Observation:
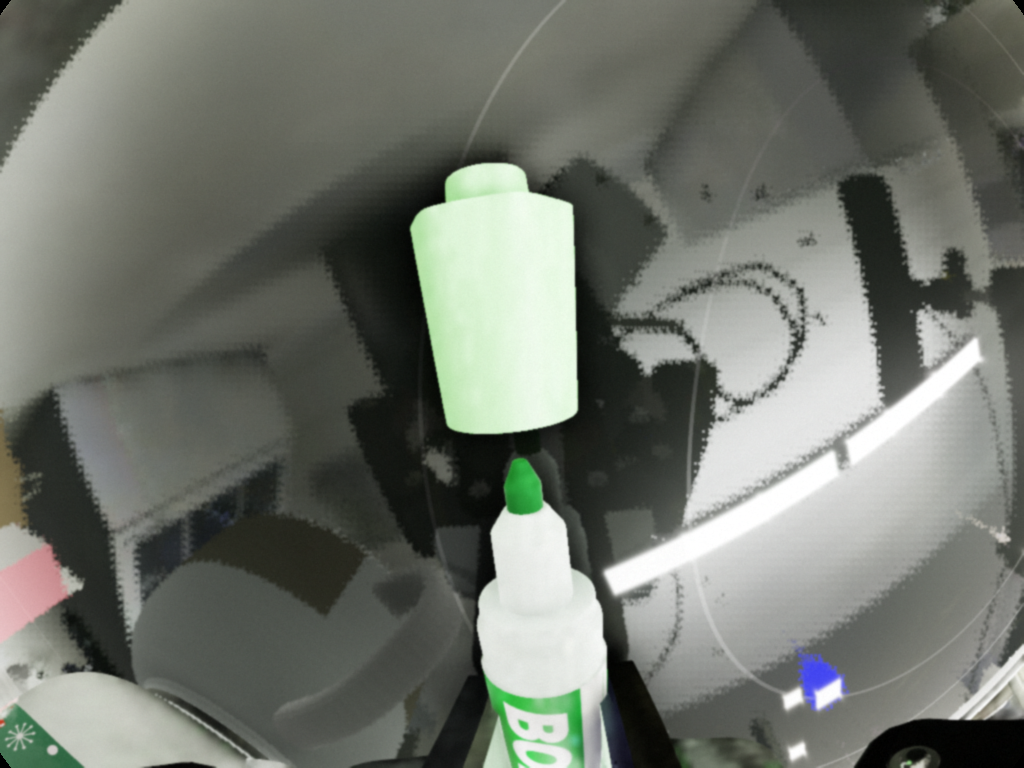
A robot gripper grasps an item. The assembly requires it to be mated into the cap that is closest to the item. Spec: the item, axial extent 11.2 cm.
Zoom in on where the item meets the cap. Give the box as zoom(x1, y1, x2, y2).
zoom(360, 380, 720, 740)
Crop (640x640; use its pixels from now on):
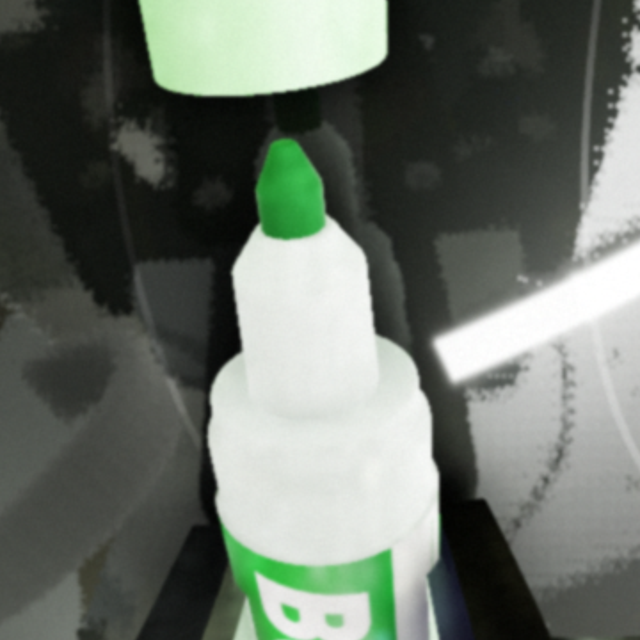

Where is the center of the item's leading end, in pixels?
(283,142)

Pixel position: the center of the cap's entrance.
(270,63)

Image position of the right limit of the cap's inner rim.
(375,51)

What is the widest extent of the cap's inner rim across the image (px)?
212

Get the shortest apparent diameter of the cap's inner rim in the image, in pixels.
47

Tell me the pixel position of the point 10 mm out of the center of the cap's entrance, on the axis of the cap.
(286,204)

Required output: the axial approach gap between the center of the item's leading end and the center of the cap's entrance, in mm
4.9

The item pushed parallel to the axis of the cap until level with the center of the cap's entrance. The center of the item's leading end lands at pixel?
(274,68)

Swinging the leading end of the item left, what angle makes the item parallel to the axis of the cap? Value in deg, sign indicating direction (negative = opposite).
-1

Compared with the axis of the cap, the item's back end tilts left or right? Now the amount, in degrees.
1 degree right

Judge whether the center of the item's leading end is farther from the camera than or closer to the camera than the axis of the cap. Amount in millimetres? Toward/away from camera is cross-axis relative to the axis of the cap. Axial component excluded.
1.6 mm closer

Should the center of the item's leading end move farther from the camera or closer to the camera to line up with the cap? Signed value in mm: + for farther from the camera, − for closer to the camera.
+1.6

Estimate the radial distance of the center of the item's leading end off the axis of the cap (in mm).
1.6
